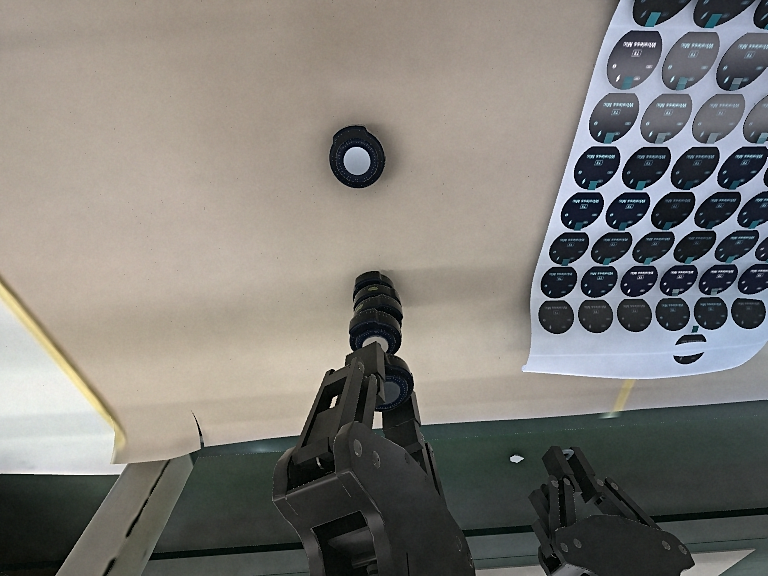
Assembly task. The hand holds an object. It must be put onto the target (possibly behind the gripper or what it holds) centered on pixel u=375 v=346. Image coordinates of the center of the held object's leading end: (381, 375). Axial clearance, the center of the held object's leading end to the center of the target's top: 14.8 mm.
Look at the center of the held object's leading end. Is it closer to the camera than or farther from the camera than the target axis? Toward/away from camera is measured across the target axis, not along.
farther
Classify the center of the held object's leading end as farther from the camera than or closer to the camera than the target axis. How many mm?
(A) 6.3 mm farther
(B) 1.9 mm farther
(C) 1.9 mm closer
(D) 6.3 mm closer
A
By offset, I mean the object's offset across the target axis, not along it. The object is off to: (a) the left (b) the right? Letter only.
b
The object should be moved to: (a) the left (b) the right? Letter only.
a
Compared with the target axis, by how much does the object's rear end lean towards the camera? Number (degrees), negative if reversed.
8
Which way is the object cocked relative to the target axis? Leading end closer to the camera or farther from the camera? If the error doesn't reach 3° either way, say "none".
farther
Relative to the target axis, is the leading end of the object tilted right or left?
left
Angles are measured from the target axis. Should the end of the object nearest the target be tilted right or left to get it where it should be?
right
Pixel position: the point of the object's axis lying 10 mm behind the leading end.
(384, 388)
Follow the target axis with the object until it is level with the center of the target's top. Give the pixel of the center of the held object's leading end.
(380, 355)
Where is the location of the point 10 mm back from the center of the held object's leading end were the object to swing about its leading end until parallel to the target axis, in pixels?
(381, 391)
